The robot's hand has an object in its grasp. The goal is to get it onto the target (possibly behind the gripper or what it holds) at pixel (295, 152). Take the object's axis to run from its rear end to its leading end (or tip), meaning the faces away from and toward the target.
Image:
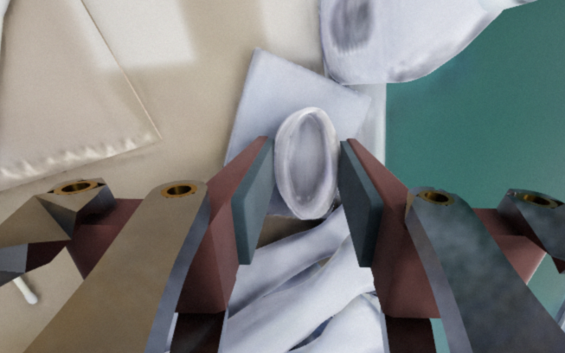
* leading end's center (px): [302, 159]
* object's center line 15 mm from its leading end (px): [308, 168]
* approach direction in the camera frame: [-0.37, -0.39, 0.84]

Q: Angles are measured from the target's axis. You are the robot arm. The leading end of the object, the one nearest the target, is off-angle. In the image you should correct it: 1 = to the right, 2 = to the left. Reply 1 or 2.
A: 2

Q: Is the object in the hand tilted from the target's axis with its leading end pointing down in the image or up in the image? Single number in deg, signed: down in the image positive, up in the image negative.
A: -1

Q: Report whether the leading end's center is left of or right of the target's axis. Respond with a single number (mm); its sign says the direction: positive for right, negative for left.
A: 2

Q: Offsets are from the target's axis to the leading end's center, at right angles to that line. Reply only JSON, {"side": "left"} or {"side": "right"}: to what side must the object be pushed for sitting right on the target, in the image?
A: {"side": "left"}

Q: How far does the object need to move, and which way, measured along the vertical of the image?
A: 3 mm toward the top
